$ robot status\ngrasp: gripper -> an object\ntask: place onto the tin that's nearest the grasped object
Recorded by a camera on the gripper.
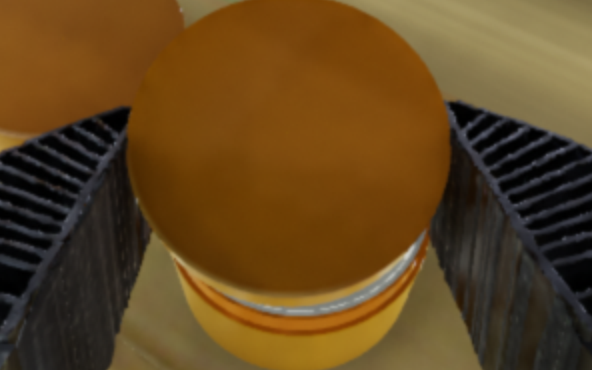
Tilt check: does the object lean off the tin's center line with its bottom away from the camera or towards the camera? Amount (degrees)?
away, 15 degrees
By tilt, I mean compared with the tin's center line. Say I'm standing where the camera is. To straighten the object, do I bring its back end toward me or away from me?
Away
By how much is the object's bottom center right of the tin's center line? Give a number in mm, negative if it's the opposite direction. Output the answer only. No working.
-2
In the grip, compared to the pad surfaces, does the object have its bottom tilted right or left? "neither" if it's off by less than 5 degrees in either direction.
neither
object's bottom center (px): (287, 156)
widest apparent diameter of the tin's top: 267 px
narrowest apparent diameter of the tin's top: 227 px
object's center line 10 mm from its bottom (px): (287, 135)
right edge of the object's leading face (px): (437, 160)
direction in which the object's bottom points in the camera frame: [0.02, 0.33, 0.94]
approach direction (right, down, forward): [0.01, 0.56, 0.83]
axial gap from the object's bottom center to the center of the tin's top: 11 mm
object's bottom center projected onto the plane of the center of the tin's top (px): (287, 190)
